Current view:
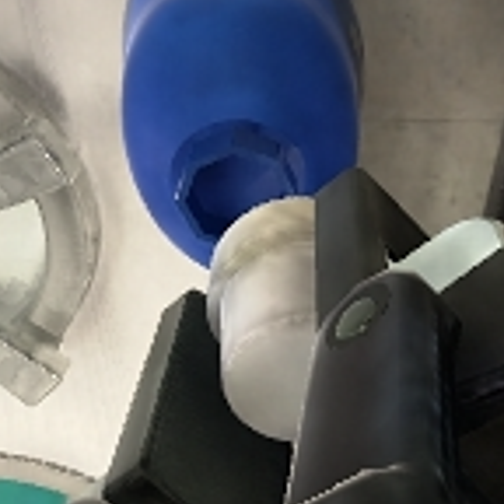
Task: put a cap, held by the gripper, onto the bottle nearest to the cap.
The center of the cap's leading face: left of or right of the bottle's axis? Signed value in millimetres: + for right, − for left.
9.7
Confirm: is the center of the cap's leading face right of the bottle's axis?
Yes
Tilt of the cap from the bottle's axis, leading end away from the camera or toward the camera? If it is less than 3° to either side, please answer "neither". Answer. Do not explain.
neither
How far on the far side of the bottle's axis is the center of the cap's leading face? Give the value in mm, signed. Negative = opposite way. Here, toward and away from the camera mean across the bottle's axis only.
-2.3
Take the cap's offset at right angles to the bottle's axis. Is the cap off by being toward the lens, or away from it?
Toward the lens, 2.3 mm.
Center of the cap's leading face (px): (300, 275)
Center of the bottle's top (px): (236, 200)
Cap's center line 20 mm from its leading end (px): (304, 367)
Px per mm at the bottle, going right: 6.2
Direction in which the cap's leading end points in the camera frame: [-0.04, -0.54, 0.84]
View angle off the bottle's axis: 29°
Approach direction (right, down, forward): [-0.04, -0.55, 0.83]
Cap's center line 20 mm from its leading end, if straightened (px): (305, 369)
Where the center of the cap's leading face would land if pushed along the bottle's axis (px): (296, 188)
